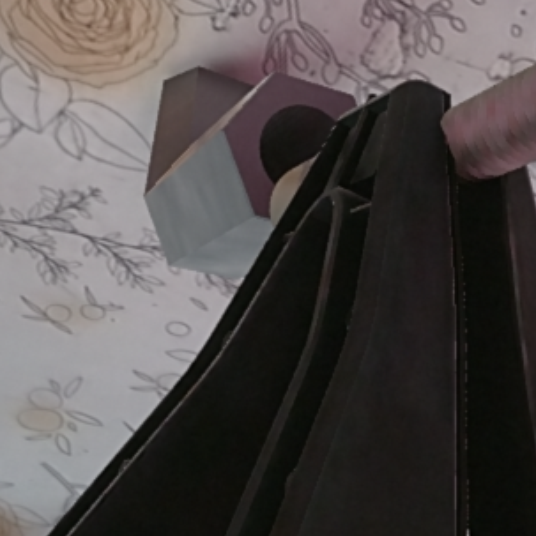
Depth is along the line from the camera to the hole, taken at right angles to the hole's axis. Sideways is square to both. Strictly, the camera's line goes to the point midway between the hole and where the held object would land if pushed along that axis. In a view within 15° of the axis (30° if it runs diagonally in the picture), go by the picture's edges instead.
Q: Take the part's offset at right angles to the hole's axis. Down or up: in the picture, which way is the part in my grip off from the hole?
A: down
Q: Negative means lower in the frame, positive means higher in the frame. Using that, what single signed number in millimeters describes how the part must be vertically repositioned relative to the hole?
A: +8 mm
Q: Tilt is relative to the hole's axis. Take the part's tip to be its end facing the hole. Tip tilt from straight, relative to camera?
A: 6° toward the camera.
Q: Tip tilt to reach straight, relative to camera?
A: 6° away from the camera.
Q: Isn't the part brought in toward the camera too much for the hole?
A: Yes
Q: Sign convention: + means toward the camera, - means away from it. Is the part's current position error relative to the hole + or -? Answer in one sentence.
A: The error is +.
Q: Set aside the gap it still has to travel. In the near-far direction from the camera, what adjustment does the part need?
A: Move it farther from the camera.
